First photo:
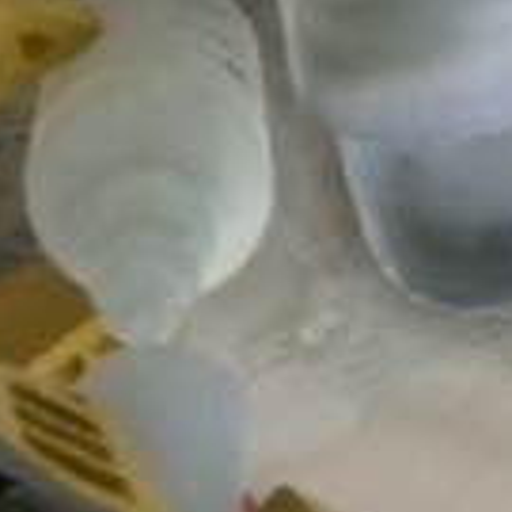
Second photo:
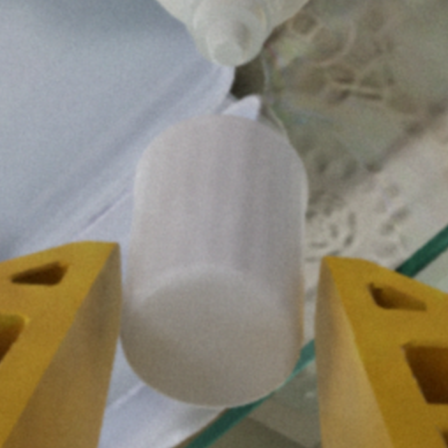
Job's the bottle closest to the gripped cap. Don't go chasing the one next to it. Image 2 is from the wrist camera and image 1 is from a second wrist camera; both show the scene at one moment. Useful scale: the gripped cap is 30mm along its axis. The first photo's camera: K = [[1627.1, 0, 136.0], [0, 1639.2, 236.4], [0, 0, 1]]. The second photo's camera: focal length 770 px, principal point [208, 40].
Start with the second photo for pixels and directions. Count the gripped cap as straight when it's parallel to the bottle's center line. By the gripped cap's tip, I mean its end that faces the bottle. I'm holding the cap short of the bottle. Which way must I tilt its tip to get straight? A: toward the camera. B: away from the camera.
A
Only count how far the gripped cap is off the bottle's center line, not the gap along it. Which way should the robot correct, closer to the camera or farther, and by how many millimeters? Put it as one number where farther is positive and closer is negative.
-5.9 mm
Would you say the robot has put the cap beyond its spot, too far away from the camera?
Yes
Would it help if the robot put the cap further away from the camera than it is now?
No
